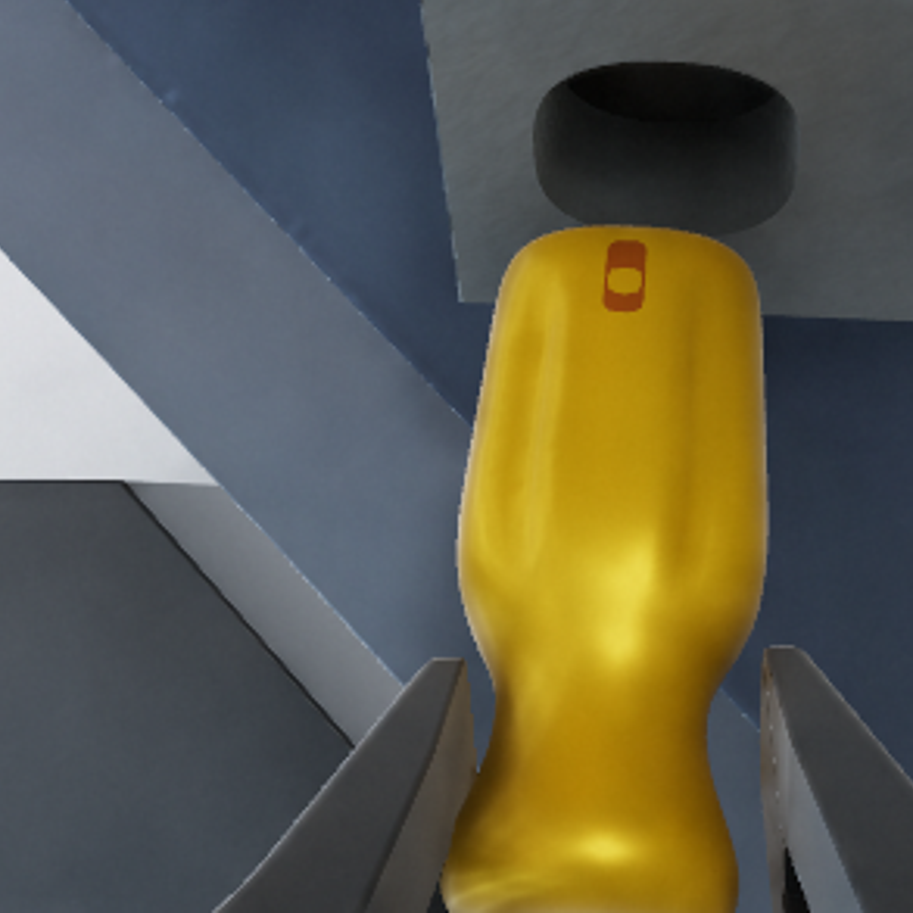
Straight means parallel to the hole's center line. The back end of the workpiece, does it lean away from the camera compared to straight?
Yes
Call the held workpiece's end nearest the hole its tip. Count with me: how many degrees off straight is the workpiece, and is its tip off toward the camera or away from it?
3 degrees, toward the camera.
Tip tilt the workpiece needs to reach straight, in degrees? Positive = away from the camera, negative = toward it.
+3°
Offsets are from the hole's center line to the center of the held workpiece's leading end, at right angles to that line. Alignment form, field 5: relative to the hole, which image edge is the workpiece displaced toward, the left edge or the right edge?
Left edge
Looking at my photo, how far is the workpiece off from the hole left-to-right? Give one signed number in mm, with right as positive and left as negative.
-2.7 mm
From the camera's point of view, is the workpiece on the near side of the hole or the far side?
The far side.
